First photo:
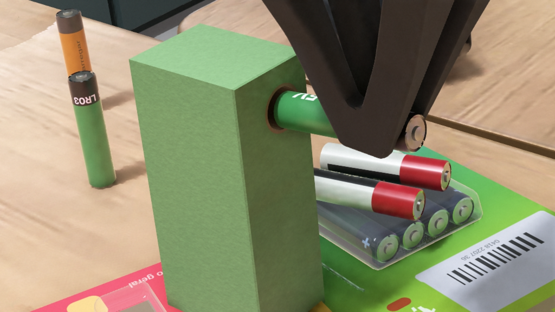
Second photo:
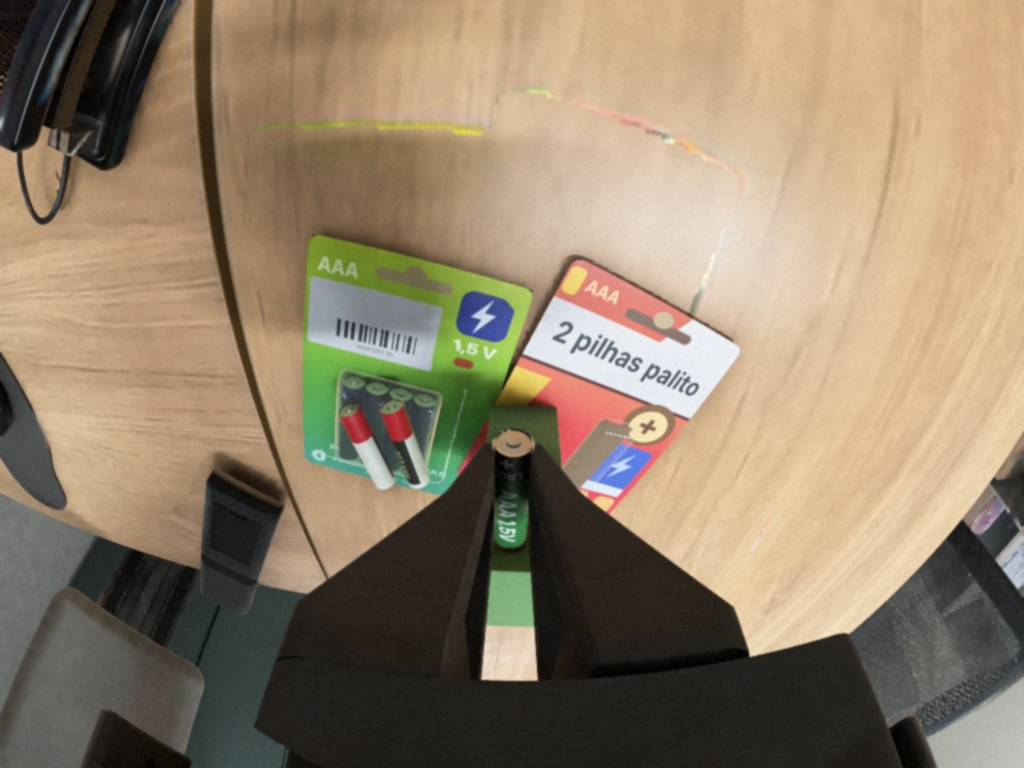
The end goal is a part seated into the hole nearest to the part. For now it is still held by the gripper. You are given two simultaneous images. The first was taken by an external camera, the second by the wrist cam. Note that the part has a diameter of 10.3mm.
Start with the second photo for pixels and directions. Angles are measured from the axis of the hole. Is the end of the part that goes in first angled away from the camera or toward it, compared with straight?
away
